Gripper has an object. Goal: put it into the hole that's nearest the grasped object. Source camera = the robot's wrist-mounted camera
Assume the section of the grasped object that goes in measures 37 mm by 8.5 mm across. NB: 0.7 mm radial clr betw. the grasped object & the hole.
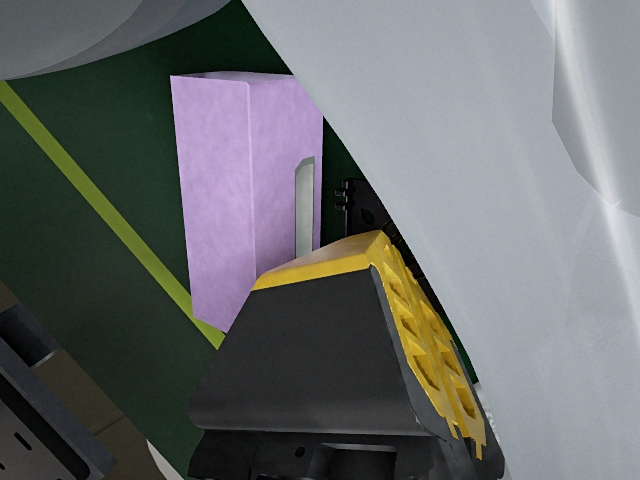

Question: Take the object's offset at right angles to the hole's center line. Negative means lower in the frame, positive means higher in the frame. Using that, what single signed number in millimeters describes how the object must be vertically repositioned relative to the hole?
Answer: +2.1 mm
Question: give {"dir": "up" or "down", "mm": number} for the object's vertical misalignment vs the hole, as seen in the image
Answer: {"dir": "down", "mm": 2.1}
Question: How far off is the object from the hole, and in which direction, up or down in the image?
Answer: 2.1 mm down
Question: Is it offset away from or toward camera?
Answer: Toward
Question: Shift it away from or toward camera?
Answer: Away
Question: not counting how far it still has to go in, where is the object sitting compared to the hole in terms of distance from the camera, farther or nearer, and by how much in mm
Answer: nearer, 6.7 mm
